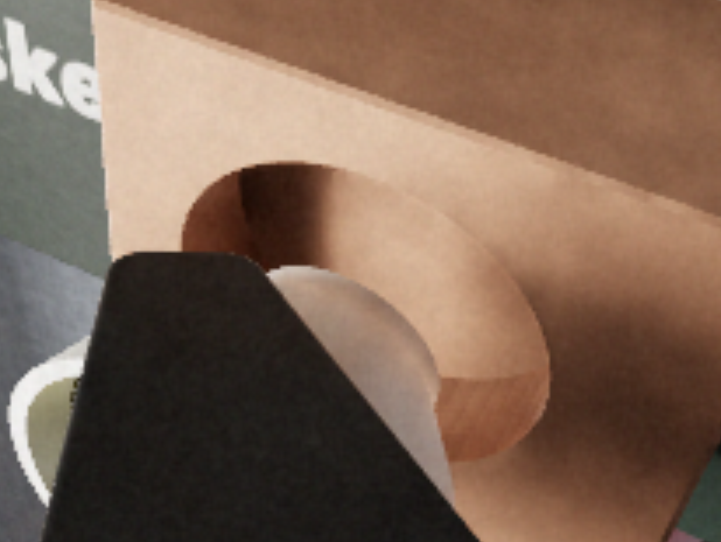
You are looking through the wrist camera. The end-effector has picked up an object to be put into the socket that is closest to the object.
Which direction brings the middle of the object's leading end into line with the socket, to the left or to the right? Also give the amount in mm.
Left, 0.2 mm

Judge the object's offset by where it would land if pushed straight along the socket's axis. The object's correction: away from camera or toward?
Away from the camera.

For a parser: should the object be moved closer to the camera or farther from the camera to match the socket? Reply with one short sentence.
It should be moved farther from the camera.

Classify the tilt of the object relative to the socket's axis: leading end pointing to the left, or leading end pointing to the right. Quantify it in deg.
Right, 2°

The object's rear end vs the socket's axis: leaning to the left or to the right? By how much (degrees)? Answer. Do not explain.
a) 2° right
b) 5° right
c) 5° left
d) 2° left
d
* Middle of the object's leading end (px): (340, 348)
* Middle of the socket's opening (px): (354, 323)
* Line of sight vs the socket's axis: 53°
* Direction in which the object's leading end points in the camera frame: [0.54, -0.67, 0.51]
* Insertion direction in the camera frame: [0.51, -0.68, 0.53]
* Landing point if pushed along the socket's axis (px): (362, 314)
